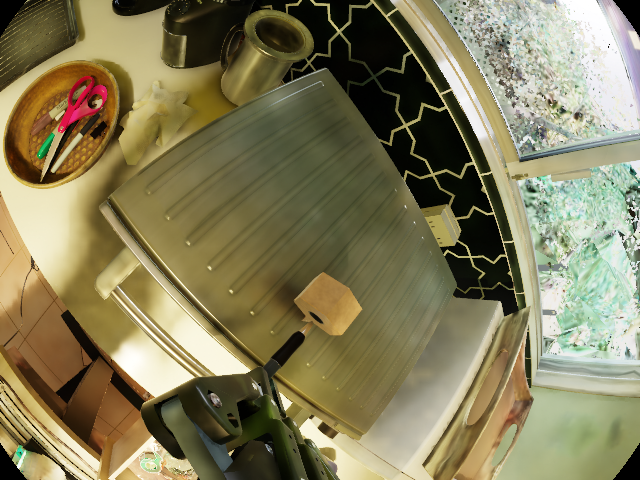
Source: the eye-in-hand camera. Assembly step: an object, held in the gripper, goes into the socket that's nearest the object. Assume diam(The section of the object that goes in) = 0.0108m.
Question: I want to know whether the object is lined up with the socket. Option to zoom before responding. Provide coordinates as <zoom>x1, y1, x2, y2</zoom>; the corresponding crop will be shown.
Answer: <zoom>250, 280, 350, 380</zoom>
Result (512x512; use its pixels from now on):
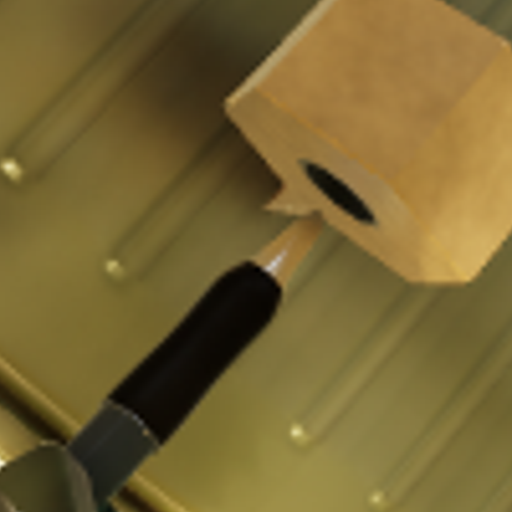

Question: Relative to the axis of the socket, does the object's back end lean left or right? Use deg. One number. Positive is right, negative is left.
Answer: 0

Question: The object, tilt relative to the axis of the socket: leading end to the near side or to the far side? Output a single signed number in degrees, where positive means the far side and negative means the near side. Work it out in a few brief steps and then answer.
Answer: If it were straight, the object would be seen about 78° from end-on
It's seen about 59° from end-on
Its back end leans 78 - 59 = 19° to the near side, so its leading end points to the far side
Final answer: 19

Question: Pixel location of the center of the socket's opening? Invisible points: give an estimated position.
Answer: (339, 193)

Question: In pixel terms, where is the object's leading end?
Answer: (318, 215)

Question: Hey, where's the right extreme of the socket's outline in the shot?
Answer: (373, 222)

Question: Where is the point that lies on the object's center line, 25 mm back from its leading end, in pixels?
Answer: (225, 320)

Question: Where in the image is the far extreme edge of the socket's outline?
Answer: (332, 201)

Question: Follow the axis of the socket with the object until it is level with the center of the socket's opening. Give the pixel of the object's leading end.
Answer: (335, 196)

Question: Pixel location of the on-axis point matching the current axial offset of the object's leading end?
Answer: (321, 213)
